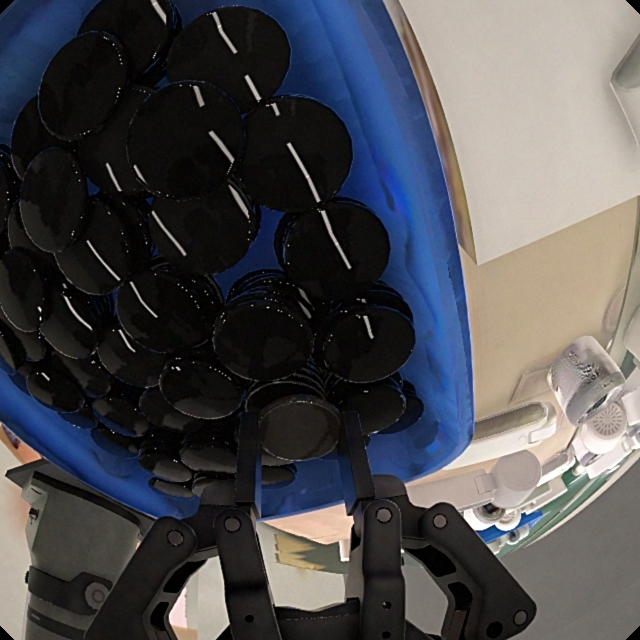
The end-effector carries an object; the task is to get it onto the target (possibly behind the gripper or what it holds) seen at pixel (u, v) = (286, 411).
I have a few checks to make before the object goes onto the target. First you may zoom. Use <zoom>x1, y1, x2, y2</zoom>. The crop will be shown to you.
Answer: <zoom>200, 320, 380, 500</zoom>
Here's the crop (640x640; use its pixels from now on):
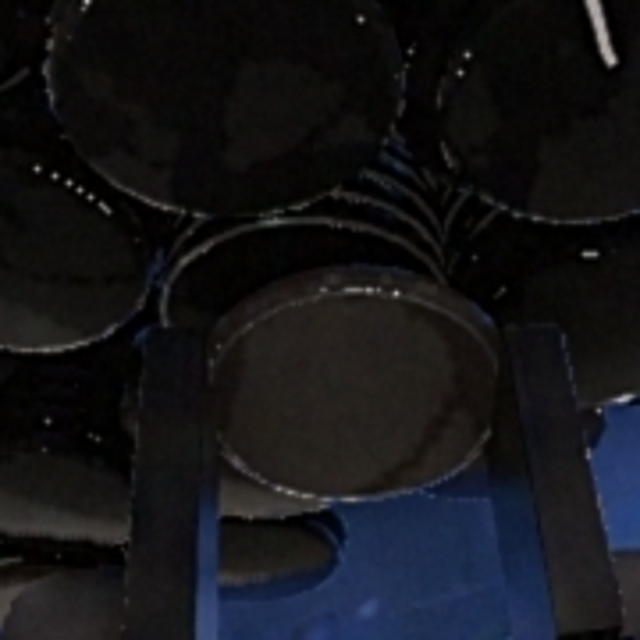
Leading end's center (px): (353, 384)
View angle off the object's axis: 44 degrees
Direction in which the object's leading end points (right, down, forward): [-0.10, -0.40, 0.91]
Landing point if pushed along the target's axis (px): (349, 321)
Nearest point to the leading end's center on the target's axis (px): (308, 388)
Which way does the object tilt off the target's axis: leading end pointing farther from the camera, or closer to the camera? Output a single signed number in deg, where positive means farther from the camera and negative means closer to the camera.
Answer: 11
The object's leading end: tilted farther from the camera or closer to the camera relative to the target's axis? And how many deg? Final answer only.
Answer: Farther, 11 degrees
